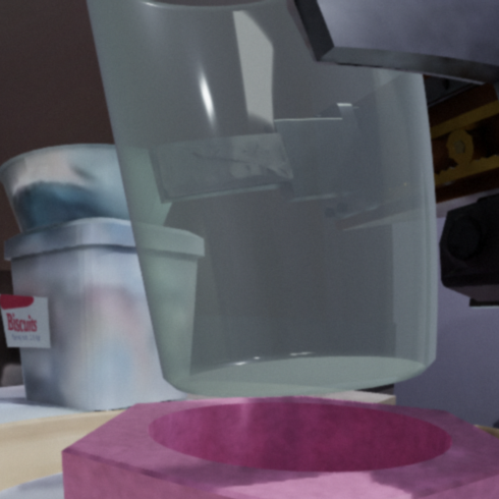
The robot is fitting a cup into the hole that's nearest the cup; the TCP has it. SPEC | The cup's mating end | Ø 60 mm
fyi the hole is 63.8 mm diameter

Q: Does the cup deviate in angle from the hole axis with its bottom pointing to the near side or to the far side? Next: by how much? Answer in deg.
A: 3° to the far side
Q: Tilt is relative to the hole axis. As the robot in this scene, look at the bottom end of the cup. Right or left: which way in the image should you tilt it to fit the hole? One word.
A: left
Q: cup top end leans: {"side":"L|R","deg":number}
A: {"side":"L","deg":6}
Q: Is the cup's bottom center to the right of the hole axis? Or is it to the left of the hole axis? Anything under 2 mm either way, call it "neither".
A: neither
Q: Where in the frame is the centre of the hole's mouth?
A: [300, 426]
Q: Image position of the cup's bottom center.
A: [299, 372]
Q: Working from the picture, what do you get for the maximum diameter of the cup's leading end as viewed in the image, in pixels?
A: 265
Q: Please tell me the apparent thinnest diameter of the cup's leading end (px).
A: 41
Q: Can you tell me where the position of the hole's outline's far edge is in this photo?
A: [300, 402]
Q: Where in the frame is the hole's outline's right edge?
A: [446, 431]
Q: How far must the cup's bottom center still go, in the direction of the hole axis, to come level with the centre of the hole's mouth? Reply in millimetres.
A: 11.4 mm
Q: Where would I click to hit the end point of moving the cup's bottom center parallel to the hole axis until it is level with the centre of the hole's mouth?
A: [298, 427]
